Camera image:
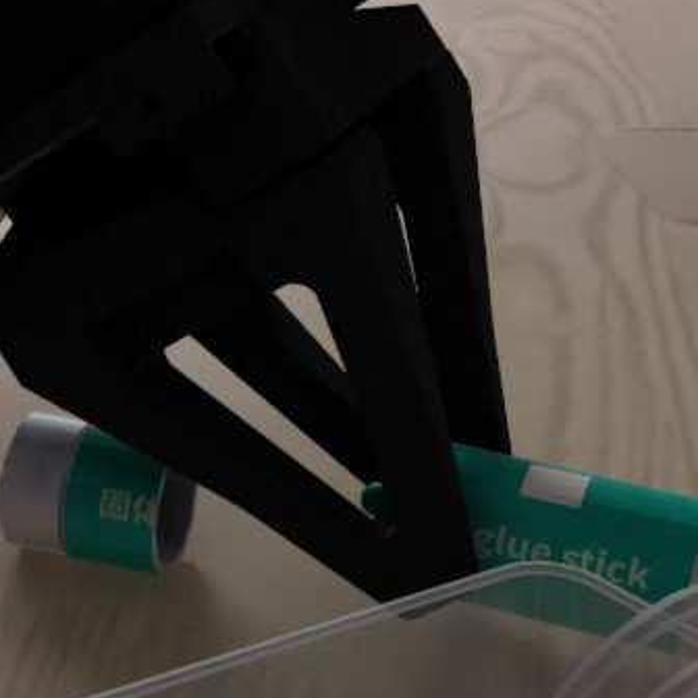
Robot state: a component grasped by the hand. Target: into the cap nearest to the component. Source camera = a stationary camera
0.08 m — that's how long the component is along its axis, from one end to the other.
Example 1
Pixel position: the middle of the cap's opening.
(176, 506)
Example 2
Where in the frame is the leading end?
(360, 496)
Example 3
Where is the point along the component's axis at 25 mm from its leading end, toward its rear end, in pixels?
(508, 530)
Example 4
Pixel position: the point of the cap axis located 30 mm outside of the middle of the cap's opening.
(345, 537)
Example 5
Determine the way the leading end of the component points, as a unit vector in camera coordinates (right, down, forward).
[-0.91, -0.19, 0.36]
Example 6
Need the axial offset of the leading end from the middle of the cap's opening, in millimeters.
32
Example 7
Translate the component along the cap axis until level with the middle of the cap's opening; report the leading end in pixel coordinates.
(180, 464)
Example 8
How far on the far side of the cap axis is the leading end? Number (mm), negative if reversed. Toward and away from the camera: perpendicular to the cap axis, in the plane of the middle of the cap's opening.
-2
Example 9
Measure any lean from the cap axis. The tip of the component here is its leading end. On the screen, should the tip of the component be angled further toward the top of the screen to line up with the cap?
No
